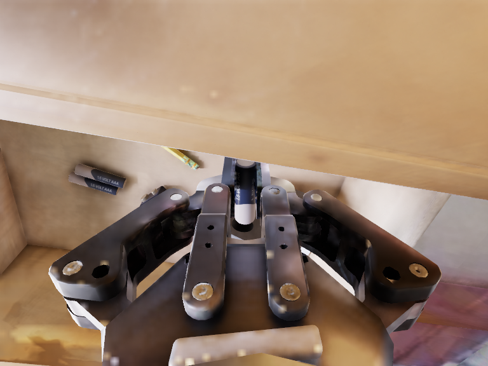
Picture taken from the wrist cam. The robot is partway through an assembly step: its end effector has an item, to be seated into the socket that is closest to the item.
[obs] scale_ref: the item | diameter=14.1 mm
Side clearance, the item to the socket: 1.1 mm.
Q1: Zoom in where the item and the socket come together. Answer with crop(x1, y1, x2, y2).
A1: crop(170, 140, 300, 270)
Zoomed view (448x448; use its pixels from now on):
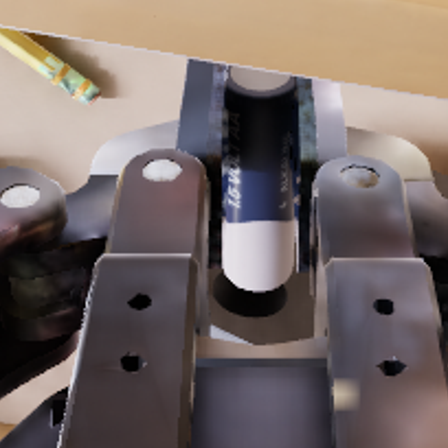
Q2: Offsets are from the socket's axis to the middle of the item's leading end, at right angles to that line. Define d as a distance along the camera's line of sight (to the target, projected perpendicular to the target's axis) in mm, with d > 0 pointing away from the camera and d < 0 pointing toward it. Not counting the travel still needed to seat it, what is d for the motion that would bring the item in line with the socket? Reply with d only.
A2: 6
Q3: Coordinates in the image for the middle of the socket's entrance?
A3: [249, 291]
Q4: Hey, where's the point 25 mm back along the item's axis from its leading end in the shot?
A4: [259, 180]
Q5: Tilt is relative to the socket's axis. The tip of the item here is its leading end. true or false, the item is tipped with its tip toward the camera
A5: false
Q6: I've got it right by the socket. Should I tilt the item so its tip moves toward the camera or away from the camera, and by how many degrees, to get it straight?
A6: Tip toward the camera, 10.0°
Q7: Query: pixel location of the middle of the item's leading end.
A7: [258, 269]
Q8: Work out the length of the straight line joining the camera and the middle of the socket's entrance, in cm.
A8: 21.5 cm
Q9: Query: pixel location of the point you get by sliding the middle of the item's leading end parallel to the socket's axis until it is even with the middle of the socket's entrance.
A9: [250, 311]
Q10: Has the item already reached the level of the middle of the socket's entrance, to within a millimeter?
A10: no
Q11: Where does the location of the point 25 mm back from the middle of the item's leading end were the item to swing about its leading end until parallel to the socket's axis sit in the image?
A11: [277, 168]
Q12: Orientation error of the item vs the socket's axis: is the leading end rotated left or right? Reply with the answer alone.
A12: right
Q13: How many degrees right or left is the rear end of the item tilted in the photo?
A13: 6.7° left.
